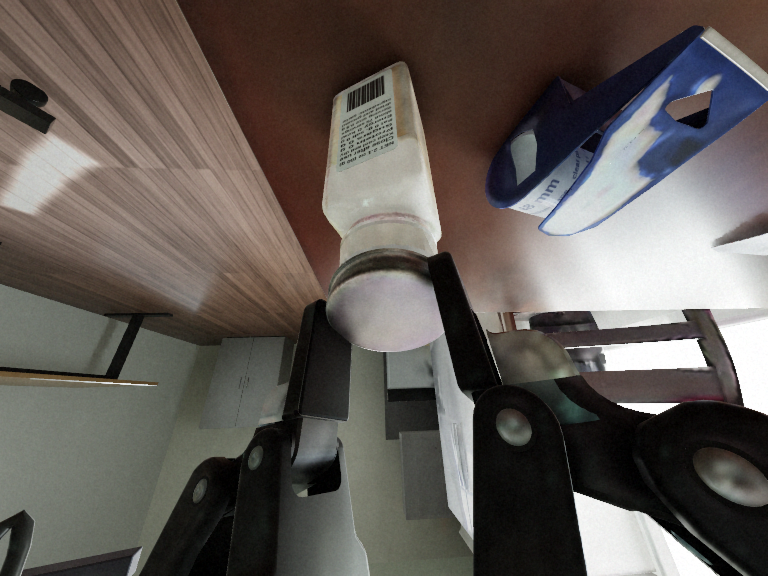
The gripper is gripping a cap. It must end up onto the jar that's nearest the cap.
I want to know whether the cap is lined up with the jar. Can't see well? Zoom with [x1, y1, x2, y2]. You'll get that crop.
[280, 220, 490, 430]
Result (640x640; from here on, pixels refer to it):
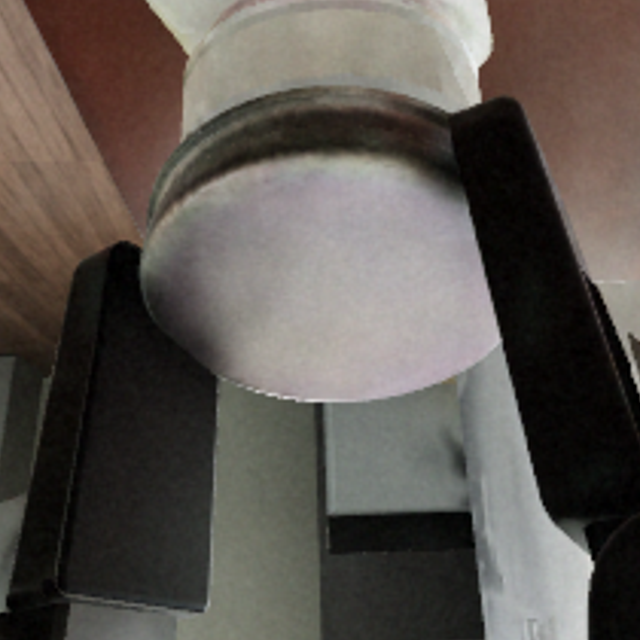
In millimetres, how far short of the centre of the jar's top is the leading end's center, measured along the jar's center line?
9.9 mm
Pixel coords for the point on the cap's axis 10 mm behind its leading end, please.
[332, 300]
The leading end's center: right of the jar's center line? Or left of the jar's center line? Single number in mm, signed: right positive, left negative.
-0.3
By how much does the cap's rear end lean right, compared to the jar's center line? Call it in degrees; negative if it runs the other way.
-2
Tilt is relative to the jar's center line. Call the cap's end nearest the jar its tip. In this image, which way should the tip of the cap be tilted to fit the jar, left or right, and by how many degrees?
Left, 2 degrees
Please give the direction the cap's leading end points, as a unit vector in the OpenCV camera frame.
[0.03, -0.70, 0.71]
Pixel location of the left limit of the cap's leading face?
[152, 238]
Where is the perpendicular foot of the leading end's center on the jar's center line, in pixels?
[336, 236]
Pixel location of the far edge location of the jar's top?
[335, 226]
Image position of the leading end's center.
[333, 235]
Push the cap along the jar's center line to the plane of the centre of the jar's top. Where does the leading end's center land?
[330, 164]
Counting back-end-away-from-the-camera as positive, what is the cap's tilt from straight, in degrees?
-20 degrees
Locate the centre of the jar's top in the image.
[332, 165]
